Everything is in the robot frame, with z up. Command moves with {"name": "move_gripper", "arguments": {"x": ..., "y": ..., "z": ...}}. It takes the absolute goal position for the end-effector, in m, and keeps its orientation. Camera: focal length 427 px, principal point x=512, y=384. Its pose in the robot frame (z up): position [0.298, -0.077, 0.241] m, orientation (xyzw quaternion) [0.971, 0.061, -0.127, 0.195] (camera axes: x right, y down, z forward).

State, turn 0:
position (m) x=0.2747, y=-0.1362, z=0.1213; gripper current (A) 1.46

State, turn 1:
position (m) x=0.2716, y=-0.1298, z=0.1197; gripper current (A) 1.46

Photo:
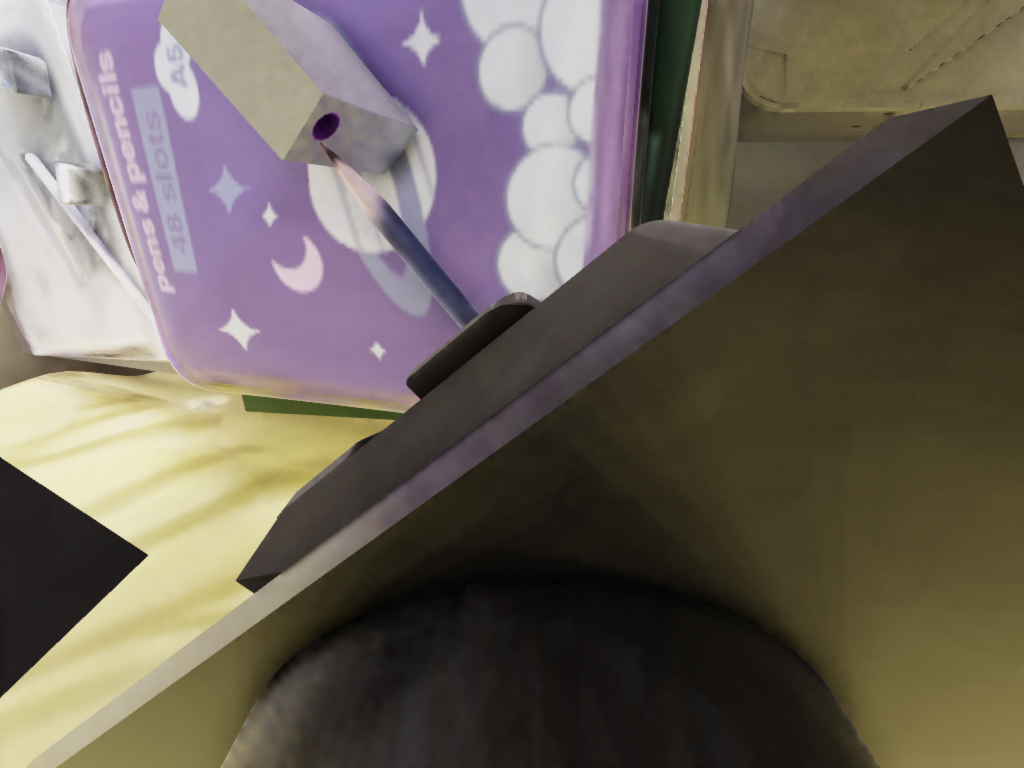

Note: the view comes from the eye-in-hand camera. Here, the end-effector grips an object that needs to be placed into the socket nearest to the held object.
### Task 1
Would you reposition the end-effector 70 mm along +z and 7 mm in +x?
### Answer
{"name": "move_gripper", "arguments": {"x": 0.2786, "y": -0.1298, "z": 0.1897}}
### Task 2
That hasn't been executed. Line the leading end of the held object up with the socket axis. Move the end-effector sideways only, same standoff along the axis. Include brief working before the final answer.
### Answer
Now at x=0.2716, y=-0.1298, z=0.1197
Move by x=0.0025, y=0.0027, z=-0.0012
x: 0.2716 + 0.0025 = 0.2741
y: -0.1298 + 0.0027 = -0.1271
z: 0.1197 - 0.0012 = 0.1185
=> {"name": "move_gripper", "arguments": {"x": 0.2741, "y": -0.1271, "z": 0.1185}}
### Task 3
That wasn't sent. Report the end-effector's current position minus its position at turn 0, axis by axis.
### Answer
x=-0.0031, y=0.0064, z=-0.0016
